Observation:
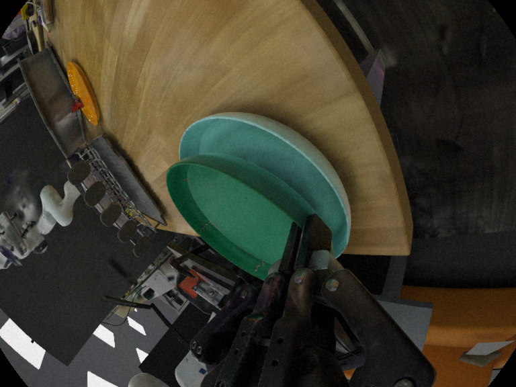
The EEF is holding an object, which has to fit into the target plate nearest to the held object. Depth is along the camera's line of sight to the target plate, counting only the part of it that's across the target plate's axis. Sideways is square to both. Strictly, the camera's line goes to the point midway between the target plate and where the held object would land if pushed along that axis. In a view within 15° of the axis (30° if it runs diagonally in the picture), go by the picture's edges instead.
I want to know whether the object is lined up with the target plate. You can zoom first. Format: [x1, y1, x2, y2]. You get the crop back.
[110, 30, 430, 350]
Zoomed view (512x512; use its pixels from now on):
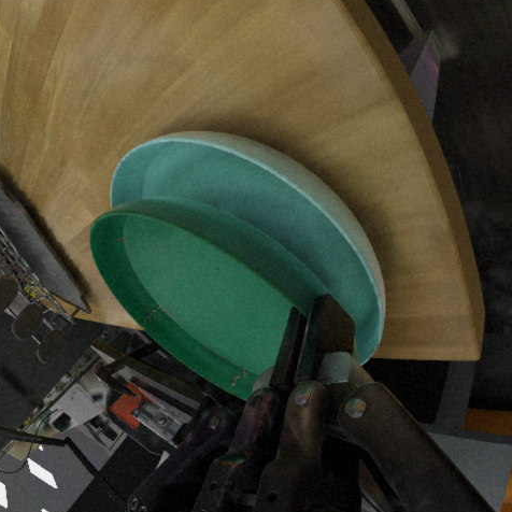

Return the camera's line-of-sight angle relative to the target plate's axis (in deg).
61.9

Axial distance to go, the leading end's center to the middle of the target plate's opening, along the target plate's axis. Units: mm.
4 mm

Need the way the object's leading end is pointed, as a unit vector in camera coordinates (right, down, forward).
[0.52, -0.67, 0.53]

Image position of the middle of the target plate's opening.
x=225, y=285

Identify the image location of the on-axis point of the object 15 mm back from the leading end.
x=213, y=327

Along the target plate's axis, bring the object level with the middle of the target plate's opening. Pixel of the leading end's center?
x=229, y=304

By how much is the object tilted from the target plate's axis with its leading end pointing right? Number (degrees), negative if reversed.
-0.7

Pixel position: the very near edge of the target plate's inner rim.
x=292, y=187

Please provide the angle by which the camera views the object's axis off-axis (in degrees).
65.5

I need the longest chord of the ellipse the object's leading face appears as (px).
274

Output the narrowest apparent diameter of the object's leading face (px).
126

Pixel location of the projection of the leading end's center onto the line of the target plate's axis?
x=221, y=289

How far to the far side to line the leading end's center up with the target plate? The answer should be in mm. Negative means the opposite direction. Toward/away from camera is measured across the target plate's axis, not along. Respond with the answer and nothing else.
-17

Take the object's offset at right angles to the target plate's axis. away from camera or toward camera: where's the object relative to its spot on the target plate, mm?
away from camera, 17 mm

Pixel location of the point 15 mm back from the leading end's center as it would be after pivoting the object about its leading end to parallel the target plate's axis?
x=212, y=327

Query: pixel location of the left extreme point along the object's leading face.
x=123, y=229

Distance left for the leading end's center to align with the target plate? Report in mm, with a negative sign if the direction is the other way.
9

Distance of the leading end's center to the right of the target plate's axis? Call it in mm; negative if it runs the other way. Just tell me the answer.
9

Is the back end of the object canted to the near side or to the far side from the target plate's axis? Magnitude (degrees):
0.4 deg to the far side

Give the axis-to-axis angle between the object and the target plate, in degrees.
0.8
